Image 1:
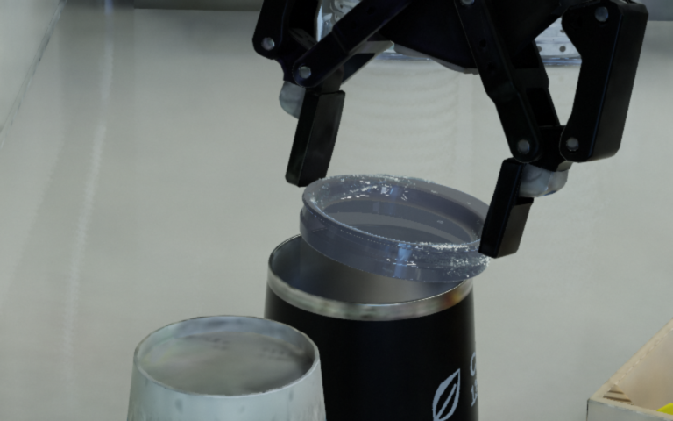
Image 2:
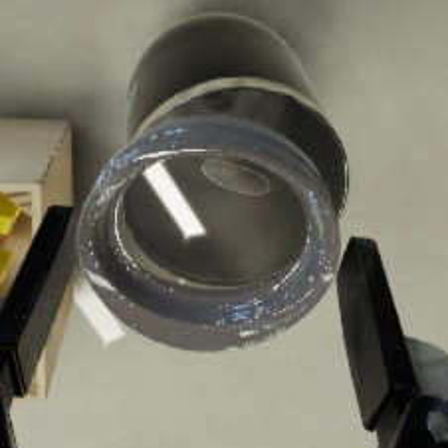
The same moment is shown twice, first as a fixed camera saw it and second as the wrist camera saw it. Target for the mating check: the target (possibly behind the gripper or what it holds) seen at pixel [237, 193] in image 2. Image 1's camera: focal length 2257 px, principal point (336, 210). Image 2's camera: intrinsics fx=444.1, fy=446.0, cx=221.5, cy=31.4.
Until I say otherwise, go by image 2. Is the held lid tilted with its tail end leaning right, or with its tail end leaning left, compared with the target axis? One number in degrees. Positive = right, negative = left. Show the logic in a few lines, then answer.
Leading end at (210, 211)
10 mm back along its center line: (209, 236)
If it were straight, that would be at (213, 233)
The difference has a component of 4.6 px left
At about 3.34 px/mm, that's 4.6 / 3.34 = 1.4 mm
Its tail end leans asin(1.4 / 10) = 8° that way, so its leading end points right
Final answer: -8
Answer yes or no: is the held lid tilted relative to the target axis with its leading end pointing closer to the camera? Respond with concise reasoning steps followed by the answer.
Leading end at (210, 211)
10 mm back along its center line: (209, 236)
If it were straight, that would be at (213, 233)
The difference has a component of 2.7 px farther from the camera
At about 2.78 px/mm, that's 2.7 / 2.78 = 1.0 mm
Its tail end leans asin(1.0 / 10) = 6° that way, so its leading end points closer to the camera
Final answer: yes
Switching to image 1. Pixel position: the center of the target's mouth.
(370, 262)
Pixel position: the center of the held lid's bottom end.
(394, 247)
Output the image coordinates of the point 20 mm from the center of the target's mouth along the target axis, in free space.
(371, 214)
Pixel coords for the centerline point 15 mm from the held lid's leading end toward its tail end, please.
(401, 210)
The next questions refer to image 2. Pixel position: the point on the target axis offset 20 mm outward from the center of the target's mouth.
(246, 234)
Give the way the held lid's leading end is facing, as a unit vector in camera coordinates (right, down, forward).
[0.03, -0.38, 0.92]
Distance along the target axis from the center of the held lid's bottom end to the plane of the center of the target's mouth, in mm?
8.5 mm
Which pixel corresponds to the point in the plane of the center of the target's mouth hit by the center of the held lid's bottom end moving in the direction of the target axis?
(209, 194)
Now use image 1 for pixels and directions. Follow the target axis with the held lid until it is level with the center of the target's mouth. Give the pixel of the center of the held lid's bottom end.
(393, 267)
